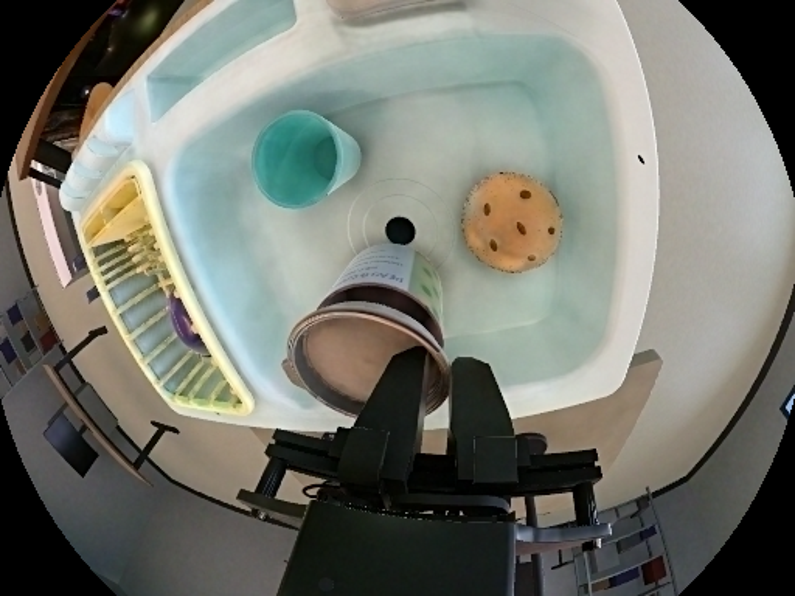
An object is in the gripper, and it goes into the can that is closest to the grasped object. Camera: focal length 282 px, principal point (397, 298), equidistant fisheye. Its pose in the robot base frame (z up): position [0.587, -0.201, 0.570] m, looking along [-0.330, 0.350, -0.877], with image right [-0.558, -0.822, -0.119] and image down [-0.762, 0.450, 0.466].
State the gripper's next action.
Tilt the object's tail end 6° toward the camera, pivoting on its leading end. Move the object 6 mm away from the camera. Then slide it straight in.
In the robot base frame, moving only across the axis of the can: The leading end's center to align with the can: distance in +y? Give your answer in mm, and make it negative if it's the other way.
+4
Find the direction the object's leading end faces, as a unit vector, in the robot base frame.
[0.06, -0.09, -0.99]
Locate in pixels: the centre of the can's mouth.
(375, 343)
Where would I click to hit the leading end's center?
(370, 361)
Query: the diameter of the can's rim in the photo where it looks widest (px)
127 px
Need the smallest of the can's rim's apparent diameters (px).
99 px
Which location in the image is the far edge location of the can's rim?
(362, 385)
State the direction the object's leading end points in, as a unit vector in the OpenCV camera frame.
[0.16, -0.55, 0.82]
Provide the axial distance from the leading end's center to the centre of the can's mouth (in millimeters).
19 mm
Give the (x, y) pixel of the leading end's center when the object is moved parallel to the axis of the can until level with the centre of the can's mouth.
(378, 334)
